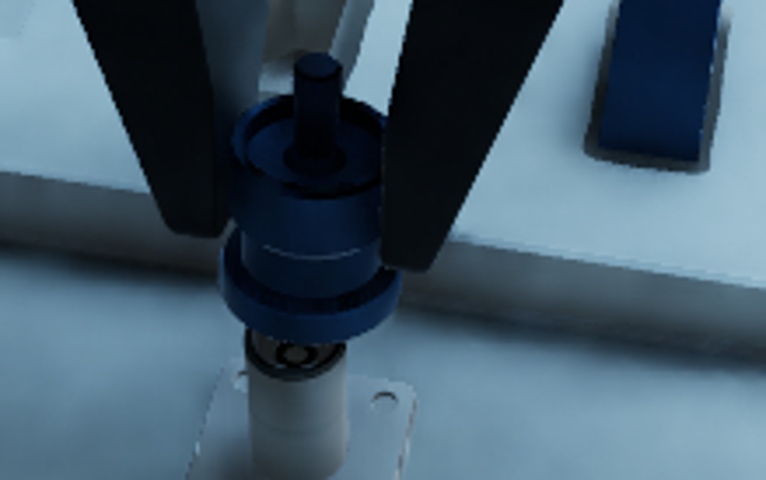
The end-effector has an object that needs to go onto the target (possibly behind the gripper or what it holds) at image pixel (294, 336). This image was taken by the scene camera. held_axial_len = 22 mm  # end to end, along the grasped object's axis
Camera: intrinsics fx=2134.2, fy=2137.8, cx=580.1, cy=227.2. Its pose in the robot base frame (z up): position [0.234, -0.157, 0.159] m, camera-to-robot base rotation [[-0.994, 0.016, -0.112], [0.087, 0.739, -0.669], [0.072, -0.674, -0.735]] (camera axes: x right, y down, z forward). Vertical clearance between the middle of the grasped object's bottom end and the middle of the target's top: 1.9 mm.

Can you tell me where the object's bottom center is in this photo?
[311, 287]
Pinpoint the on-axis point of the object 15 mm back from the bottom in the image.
[315, 142]
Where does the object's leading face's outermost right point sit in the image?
[401, 286]
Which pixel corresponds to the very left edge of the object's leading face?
[219, 287]
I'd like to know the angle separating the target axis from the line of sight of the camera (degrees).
40
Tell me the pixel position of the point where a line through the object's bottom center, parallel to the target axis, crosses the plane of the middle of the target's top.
[311, 302]
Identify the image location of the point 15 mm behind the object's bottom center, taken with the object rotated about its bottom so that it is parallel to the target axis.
[307, 159]
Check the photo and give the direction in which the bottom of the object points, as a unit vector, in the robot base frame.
[0.04, 0.13, -0.99]
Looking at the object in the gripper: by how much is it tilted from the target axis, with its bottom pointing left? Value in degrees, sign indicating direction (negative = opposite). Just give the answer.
3
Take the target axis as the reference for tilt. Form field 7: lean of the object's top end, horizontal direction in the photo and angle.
Right, 3°
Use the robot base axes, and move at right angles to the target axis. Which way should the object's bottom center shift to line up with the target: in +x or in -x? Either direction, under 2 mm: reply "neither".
neither
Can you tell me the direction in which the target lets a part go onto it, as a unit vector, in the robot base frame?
[0.00, 0.00, -1.00]
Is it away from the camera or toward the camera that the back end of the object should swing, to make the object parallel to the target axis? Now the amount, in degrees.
7 deg toward
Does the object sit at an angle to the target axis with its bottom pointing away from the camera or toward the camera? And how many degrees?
7 deg toward
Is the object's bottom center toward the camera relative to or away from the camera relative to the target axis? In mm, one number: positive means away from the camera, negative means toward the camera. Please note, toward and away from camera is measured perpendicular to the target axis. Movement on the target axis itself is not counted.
3.6
